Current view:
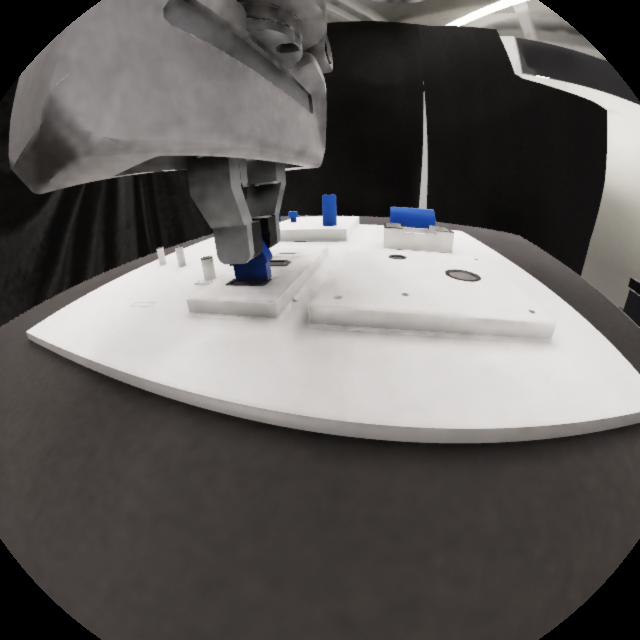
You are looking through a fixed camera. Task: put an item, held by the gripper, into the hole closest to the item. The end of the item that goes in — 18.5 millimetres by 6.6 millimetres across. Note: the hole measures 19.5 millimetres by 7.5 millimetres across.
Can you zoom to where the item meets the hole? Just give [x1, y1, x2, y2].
[190, 230, 290, 330]
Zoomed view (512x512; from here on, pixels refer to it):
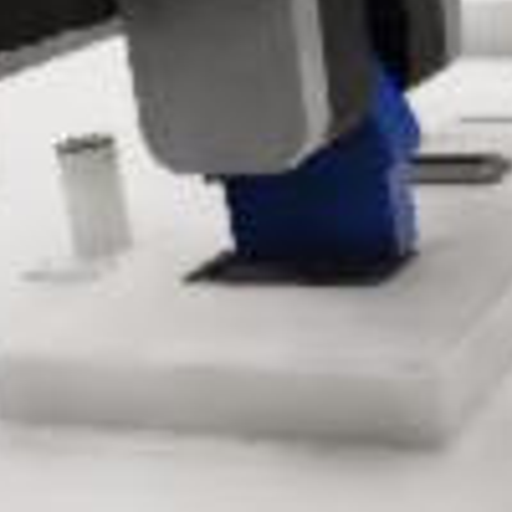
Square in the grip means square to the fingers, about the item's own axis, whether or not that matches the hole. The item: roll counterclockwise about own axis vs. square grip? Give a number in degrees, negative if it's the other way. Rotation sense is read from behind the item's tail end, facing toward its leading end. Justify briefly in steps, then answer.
Across its leading end, its midline runs from (249, 256) to (409, 248)
Square in the fingers, that would run from (253, 253) to (406, 251)
So it's rolled about 5° counterclockwise
Answer: +5
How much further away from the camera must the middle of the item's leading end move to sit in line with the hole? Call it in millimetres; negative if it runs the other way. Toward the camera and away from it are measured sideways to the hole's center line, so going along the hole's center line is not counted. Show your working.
Leading end at (327, 252), hole at (297, 265)
Gap along the axis ≈ 0.8 mm
Pushed straight in, it lands at (328, 259)
Its miss has a component of 0.8 px away from the camera
Scale that way ≈ 2.85 px/mm
Offset = 0.8 / 2.85 = 0.3 mm
Answer: -0.3
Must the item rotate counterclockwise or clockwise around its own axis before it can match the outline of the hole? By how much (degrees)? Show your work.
Across its leading end, its midline runs from (249, 256) to (409, 248)
Matched to the hole, that would run from (252, 254) to (406, 250)
So it's rolled about 4° counterclockwise
Answer: clockwise, 4°
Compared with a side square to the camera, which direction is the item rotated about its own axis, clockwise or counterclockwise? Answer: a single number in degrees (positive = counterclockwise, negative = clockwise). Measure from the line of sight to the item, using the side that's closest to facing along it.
-25
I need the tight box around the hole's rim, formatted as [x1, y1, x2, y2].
[202, 253, 395, 279]
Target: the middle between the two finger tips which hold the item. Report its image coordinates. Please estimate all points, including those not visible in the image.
(320, 130)
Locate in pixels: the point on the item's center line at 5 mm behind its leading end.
(319, 207)
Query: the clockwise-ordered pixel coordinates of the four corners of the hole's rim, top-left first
(202, 277), (236, 253), (395, 254), (365, 279)
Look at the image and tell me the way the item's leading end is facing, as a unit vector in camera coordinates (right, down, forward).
[0.08, 0.88, 0.46]
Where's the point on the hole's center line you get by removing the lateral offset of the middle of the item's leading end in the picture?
(296, 258)
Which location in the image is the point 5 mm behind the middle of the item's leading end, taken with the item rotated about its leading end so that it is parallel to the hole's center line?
(321, 207)
